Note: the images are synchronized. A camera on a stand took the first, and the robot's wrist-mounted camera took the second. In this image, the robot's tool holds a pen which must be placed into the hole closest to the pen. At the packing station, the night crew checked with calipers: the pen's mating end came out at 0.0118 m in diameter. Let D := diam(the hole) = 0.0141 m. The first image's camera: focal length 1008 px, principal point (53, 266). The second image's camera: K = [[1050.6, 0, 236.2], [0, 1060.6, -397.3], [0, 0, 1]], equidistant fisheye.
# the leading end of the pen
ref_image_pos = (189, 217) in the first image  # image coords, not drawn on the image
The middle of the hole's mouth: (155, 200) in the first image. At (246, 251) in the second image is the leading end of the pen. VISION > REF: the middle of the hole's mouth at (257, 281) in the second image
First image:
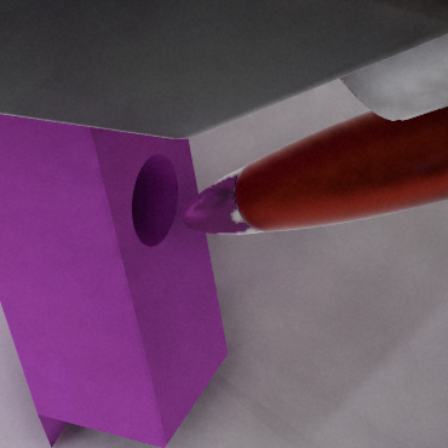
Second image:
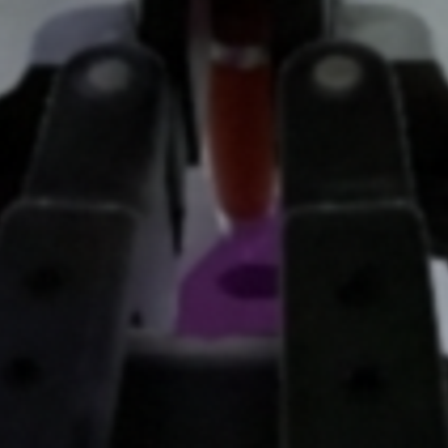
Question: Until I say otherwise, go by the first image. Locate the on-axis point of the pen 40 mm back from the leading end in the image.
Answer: (406, 156)
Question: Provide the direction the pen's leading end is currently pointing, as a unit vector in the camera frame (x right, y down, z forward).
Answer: [-0.55, 0.15, 0.82]
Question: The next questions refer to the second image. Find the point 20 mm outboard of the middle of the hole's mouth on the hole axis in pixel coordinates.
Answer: (258, 180)
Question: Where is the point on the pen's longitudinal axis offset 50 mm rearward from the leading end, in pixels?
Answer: (245, 55)
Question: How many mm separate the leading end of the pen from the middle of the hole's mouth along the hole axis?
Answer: 2.9 mm
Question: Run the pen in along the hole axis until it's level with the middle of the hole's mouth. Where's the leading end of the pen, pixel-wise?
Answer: (246, 265)
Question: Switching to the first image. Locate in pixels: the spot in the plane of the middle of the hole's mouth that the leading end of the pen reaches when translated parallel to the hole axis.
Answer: (173, 215)
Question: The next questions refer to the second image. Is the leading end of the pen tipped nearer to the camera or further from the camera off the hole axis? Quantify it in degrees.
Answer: Further, 27 deg
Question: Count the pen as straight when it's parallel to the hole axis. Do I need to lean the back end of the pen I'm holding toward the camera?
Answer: No.
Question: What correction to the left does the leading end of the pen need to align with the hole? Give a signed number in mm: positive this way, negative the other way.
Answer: -1.9
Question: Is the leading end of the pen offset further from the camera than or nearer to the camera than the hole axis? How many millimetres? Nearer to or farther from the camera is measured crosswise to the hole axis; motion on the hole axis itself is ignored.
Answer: Further, 6.3 mm
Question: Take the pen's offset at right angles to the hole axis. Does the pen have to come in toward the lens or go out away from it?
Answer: in
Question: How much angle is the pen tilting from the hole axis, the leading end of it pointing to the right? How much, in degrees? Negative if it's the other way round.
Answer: 0
